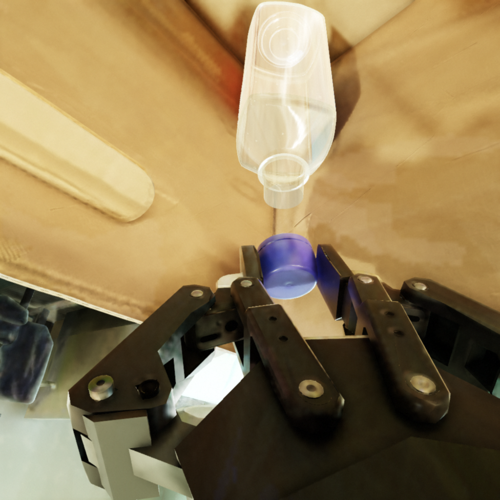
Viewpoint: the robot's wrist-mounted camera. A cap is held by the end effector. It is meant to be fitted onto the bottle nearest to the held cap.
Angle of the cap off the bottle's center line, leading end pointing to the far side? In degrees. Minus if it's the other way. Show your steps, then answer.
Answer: Leading end at [283, 251]
20 mm back along its center line: [288, 282]
If it were straight, that would be at [283, 285]
The difference has a component of 2.8 px to the near side
At about 0.89 px/mm, that's 2.8 / 0.89 = 3.1 mm
Its back end leans asin(3.1 / 20) = 9° that way, so its leading end points to the far side
=> 9
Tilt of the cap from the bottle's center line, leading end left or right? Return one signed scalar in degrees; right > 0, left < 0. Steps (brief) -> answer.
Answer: Leading end at [283, 251]
20 mm back along its center line: [288, 282]
If it were straight, that would be at [283, 285]
The difference has a component of 5.1 px right
At about 2.02 px/mm, that's 5.1 / 2.02 = 2.5 mm
Its back end leans asin(2.5 / 20) = 7° that way, so its leading end points left
=> -7
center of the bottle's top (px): [283, 197]
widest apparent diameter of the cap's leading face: 56 px
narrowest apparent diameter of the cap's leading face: 36 px
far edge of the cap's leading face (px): [284, 268]
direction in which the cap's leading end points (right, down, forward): [-0.06, -0.75, 0.66]
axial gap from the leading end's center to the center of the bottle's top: 36.9 mm
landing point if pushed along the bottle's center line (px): [283, 198]
